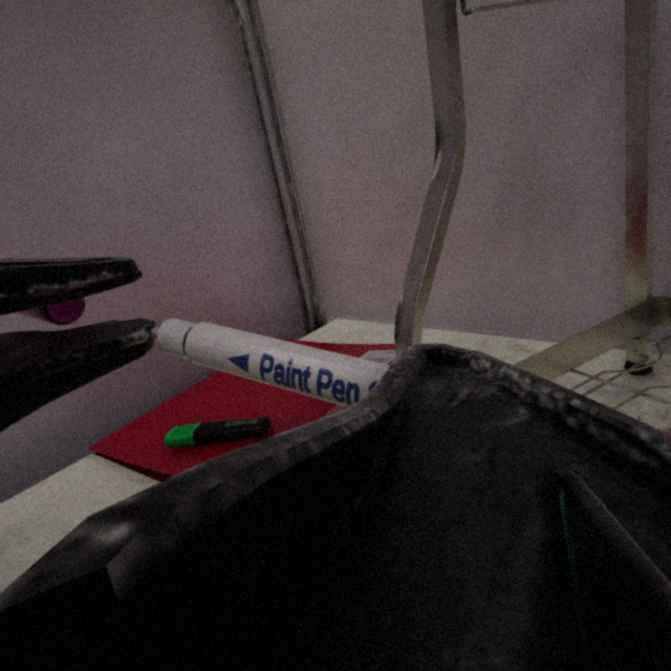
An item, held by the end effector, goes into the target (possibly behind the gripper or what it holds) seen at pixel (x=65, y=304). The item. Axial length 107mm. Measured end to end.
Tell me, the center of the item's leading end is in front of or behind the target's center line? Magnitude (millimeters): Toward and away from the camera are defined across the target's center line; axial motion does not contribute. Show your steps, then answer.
Leading end at (152, 331), target at (65, 304)
Gap along the axis ≈ 29.7 mm
Pushed straight in, it lands at (93, 318)
Its miss has a component of 30.3 px away from the viewer
Scale that way ≈ 3.95 px/mm
Offset = 30.3 / 3.95 = 7.7 mm
Answer: 7.7 mm behind
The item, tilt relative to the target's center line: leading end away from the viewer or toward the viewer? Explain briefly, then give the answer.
Leading end at (152, 331)
50 mm back along its center line: (346, 381)
If it were straight, that would be at (314, 365)
The difference has a component of 40.3 px away from the viewer
At about 3.59 px/mm, that's 40.3 / 3.59 = 11.2 mm
Its back end leans asin(11.2 / 50) = 13° that way, so its leading end points toward the viewer
Answer: toward
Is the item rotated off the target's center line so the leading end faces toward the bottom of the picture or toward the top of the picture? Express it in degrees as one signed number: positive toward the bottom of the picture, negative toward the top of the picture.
-2
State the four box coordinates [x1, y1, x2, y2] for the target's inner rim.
[46, 287, 82, 321]
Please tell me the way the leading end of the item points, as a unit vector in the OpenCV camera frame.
[-0.88, -0.19, 0.44]
